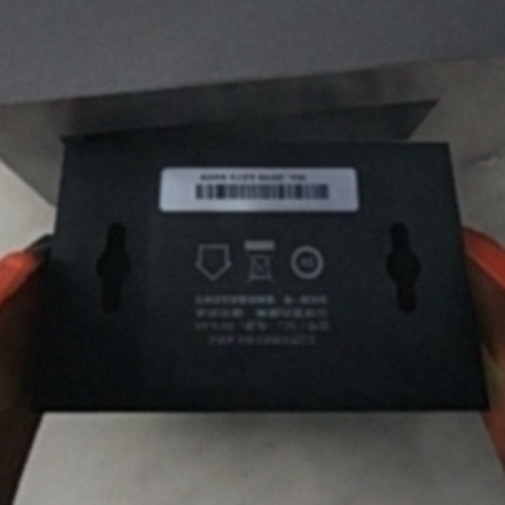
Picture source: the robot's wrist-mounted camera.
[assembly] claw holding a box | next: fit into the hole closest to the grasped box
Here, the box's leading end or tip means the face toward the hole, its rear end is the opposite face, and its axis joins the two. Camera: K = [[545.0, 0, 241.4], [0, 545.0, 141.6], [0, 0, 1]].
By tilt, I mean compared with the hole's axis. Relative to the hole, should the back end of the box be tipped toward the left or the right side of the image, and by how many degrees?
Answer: Toward the right side, 7 degrees
